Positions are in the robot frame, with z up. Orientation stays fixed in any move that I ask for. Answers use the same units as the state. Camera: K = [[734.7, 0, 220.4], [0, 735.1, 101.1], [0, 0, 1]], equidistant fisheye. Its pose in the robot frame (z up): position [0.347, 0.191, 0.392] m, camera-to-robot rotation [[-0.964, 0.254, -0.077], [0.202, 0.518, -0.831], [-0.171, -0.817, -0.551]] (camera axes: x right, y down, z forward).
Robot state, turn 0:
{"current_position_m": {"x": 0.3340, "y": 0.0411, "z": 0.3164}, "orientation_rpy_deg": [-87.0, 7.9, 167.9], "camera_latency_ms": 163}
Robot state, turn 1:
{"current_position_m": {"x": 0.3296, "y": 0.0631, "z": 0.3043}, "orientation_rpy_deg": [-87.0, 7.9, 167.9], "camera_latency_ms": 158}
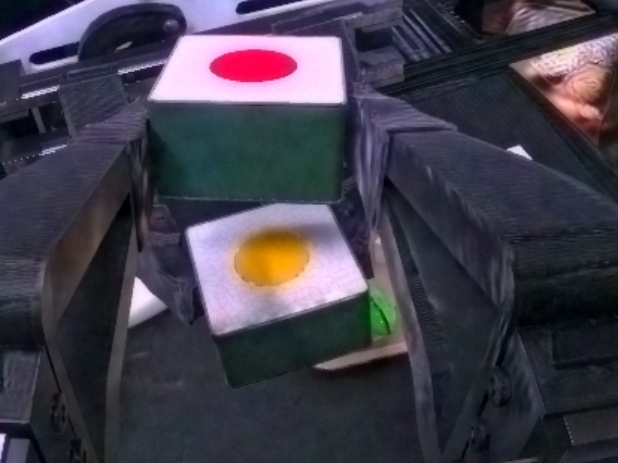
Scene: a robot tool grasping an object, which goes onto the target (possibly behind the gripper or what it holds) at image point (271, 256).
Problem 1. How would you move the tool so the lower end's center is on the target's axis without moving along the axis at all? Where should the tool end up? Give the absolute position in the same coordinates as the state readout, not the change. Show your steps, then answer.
Now at {"x": 0.3296, "y": 0.0631, "z": 0.3043}
Move by {"x": 0.0009, "y": 0.0036, "z": 0.0000}
x: 0.3296 + 0.0009 = 0.3305
y: 0.0631 + 0.0036 = 0.0667
z: 0.3043 + 0.0000 = 0.3043
So: {"x": 0.3305, "y": 0.0667, "z": 0.3043}
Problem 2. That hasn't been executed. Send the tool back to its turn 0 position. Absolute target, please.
{"x": 0.3340, "y": 0.0411, "z": 0.3164}
